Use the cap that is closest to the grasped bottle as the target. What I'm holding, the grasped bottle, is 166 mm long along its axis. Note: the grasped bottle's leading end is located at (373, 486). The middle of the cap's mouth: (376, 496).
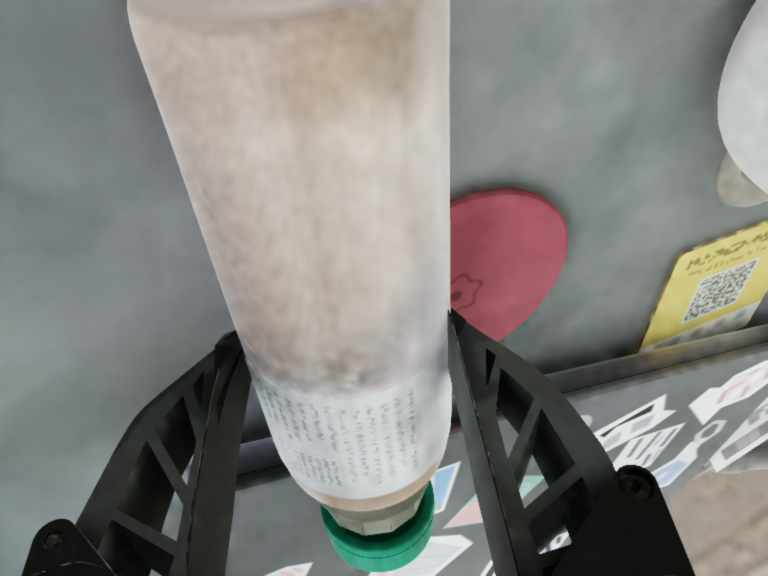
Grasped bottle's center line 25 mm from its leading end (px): (366, 445)
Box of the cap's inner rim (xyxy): [329, 456, 424, 541]
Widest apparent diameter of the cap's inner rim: 96 px
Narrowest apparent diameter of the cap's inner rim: 85 px
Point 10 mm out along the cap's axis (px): (374, 480)
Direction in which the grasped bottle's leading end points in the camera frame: [0.08, 0.72, 0.69]
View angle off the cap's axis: 32°
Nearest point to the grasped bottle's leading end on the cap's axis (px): (374, 478)
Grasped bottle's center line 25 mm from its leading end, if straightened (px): (366, 441)
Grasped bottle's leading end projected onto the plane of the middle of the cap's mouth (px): (376, 504)
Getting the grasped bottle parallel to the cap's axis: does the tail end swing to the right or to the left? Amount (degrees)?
0°
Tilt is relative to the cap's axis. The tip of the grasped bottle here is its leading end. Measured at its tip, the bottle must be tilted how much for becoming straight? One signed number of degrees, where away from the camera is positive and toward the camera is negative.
-3°
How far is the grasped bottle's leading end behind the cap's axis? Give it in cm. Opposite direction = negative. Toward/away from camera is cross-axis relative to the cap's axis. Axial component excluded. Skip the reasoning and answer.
-0.29
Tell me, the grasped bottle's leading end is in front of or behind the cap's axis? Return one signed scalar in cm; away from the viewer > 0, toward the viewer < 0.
-0.29
